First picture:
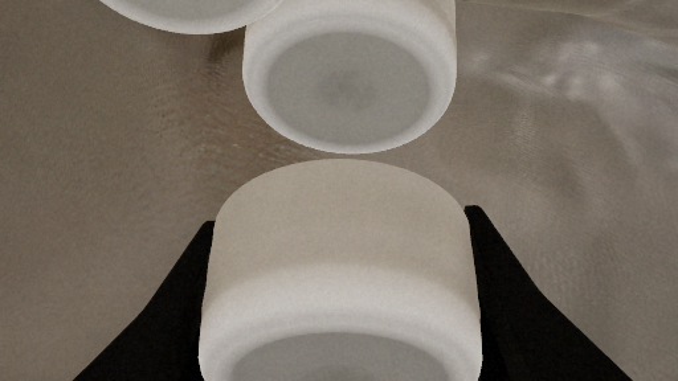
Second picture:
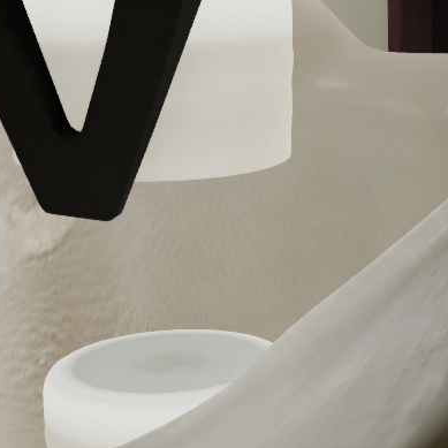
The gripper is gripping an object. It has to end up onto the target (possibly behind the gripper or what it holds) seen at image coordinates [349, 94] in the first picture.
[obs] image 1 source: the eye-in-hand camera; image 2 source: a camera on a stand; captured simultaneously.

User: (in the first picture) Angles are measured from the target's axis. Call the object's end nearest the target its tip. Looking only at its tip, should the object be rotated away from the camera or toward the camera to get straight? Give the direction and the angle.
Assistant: Toward the camera, 4.5°
